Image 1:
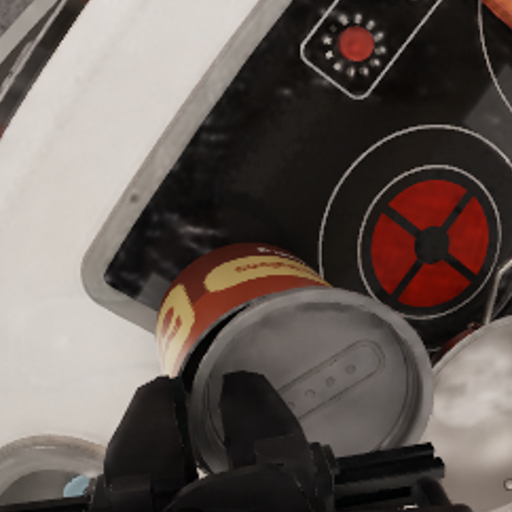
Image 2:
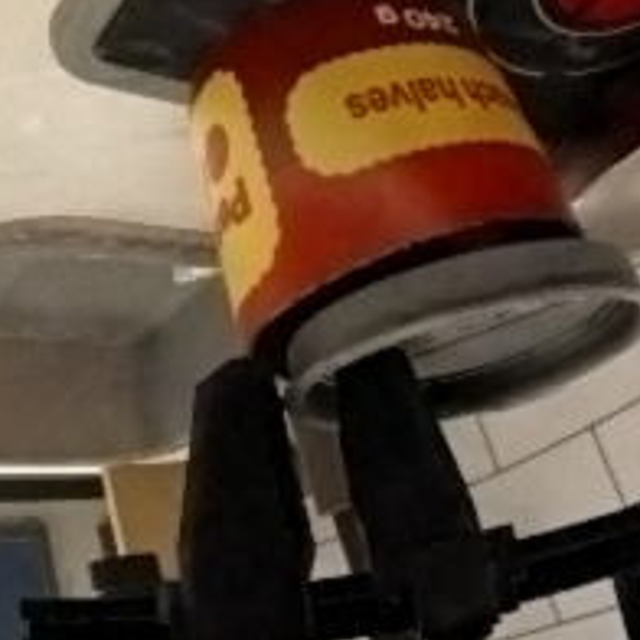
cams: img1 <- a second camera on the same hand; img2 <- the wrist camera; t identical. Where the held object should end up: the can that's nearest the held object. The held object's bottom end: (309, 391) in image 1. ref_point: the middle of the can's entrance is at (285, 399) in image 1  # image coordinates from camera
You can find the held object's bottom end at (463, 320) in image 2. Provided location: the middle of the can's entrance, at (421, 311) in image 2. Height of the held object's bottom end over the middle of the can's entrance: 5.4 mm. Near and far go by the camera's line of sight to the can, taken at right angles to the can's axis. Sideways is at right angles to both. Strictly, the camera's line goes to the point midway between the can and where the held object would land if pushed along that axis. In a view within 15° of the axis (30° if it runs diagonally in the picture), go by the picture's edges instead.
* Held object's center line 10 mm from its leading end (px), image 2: (477, 373)
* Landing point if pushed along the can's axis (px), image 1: (303, 382)
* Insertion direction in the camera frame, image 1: [-0.29, -0.45, 0.84]

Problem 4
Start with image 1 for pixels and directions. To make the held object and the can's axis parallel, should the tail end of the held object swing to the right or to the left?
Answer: Right

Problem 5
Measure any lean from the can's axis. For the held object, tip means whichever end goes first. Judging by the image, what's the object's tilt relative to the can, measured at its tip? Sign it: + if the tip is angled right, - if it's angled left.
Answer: 6°
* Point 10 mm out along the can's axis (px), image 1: (295, 416)
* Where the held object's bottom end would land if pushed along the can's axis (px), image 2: (452, 293)

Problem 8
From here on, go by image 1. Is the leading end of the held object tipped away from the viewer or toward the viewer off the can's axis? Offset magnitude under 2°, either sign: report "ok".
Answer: Away
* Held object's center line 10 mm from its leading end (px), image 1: (316, 409)
